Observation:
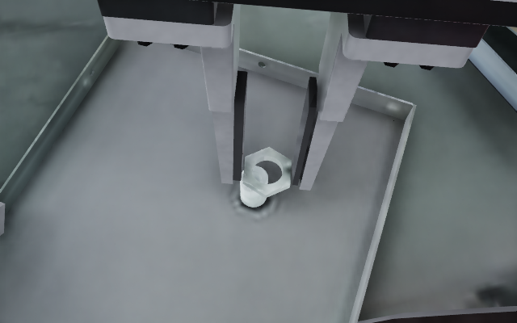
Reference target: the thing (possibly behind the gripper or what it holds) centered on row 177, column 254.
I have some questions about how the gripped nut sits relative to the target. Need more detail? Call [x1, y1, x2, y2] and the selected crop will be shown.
[220, 120, 320, 220]
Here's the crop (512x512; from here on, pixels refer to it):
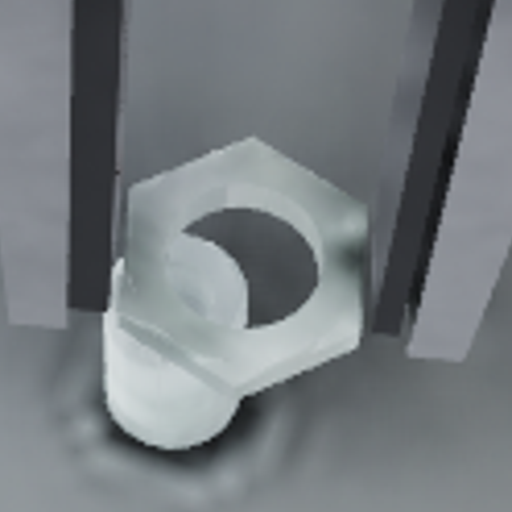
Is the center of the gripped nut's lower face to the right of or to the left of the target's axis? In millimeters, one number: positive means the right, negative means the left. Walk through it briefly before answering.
Bottom at (241, 277), target at (176, 294)
Gap along the axis ≈ 9.4 mm
Pushed straight on, it lands at (236, 332)
Its miss has a component of 62.4 px to the right
Scale that way ≈ 13.14 px/mm
Offset = 62.4 / 13.14 = 4.7 mm
So: 4.7
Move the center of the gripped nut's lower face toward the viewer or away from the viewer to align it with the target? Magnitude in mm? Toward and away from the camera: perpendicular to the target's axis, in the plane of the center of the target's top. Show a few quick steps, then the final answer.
Bottom at (241, 277), target at (176, 294)
Gap along the axis ≈ 9.4 mm
Pushed straight on, it lands at (236, 332)
Its miss has a component of 33.5 px toward the viewer
Scale that way ≈ 12.01 px/mm
Offset = 33.5 / 12.01 = 2.8 mm
So: away, 2.8 mm
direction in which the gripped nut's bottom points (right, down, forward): [-0.03, 0.46, 0.89]
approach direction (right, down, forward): [-0.02, 0.46, 0.89]
